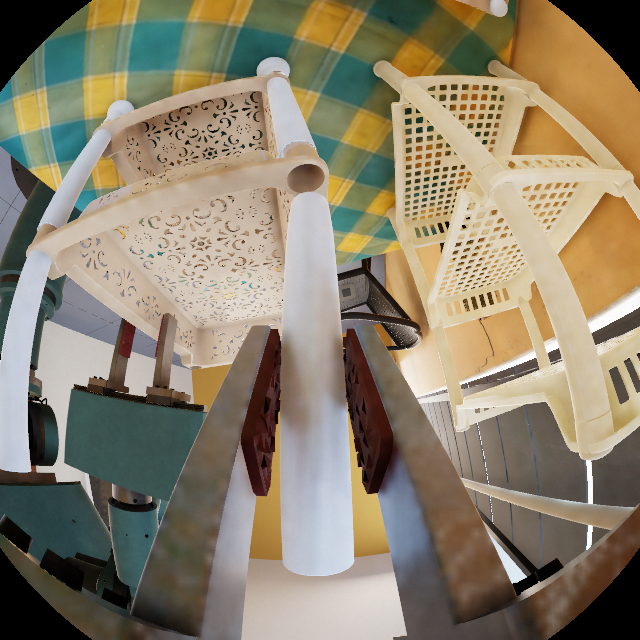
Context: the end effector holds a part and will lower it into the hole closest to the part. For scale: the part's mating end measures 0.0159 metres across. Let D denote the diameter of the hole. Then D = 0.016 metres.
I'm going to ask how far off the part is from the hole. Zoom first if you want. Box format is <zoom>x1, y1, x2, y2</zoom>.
<zoom>190, 150, 430, 390</zoom>
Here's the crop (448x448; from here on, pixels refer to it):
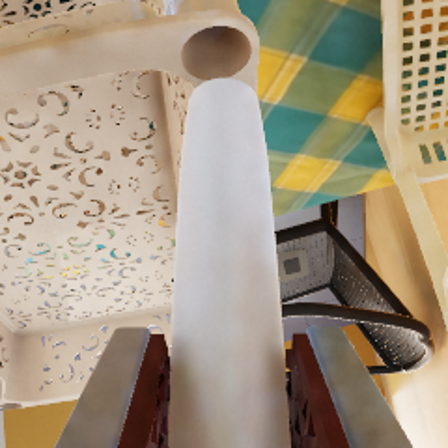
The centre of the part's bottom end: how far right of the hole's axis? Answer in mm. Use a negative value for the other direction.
-1.2
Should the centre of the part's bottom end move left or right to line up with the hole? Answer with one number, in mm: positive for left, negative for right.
-1.2
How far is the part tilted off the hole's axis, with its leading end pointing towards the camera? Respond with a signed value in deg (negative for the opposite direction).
-6
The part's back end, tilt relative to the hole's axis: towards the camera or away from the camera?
towards
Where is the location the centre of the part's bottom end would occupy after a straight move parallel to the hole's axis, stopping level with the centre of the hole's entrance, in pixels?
(214, 66)
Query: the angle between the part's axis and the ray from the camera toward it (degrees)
39
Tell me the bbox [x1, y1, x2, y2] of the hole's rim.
[180, 25, 251, 80]
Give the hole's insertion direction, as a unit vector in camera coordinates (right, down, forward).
[-0.19, -0.91, 0.36]
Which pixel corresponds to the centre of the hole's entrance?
(216, 54)
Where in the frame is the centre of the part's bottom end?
(223, 104)
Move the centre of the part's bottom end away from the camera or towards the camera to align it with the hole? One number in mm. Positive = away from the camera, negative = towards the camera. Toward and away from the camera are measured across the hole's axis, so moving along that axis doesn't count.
-3.7
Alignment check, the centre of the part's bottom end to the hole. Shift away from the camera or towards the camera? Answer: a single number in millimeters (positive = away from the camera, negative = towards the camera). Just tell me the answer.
-3.7
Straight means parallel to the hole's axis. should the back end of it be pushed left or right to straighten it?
right
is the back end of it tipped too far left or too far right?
left
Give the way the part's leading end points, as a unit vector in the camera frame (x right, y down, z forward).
[-0.03, -0.89, 0.45]
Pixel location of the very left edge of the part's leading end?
(189, 109)
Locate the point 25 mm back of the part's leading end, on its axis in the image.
(224, 188)
